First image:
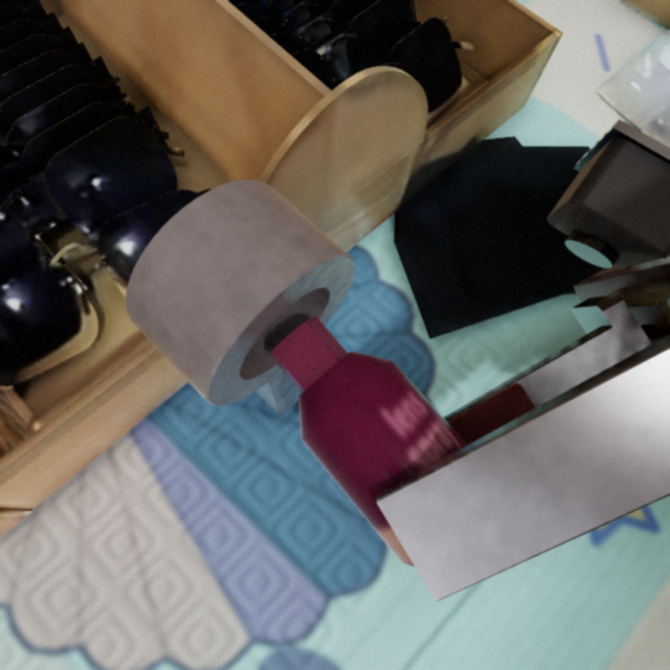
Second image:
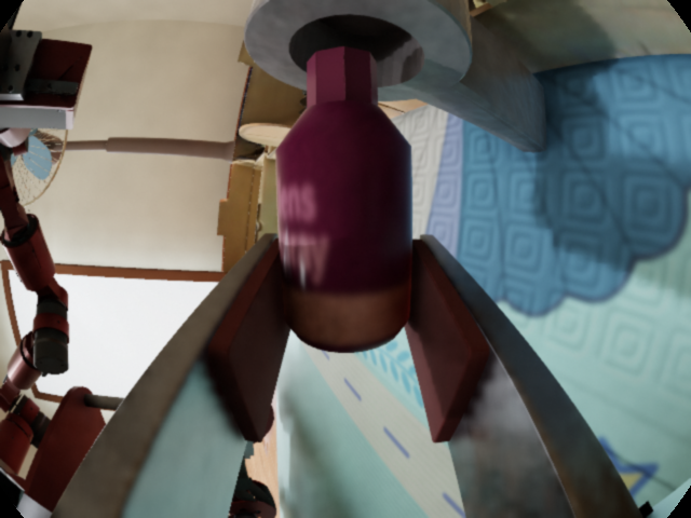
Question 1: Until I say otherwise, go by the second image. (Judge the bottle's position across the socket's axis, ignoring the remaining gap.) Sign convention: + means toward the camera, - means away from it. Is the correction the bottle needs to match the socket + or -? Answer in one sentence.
The correction is -.

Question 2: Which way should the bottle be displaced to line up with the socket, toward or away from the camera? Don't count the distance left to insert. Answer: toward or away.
away

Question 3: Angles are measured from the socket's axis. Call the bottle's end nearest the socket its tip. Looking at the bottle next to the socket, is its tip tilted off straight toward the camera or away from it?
Its tip is tilted off toward the camera.

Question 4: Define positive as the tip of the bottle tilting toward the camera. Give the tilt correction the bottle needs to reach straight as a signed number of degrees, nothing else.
-7

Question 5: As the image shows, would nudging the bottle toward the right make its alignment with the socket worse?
No

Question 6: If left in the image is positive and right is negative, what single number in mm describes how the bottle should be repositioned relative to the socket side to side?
-3.2 mm

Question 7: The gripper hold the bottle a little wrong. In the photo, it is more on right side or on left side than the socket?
Left side

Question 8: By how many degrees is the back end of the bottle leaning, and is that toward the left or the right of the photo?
8°, toward the right.

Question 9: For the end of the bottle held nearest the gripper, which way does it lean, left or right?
right

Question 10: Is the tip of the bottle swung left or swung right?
It's swung left.
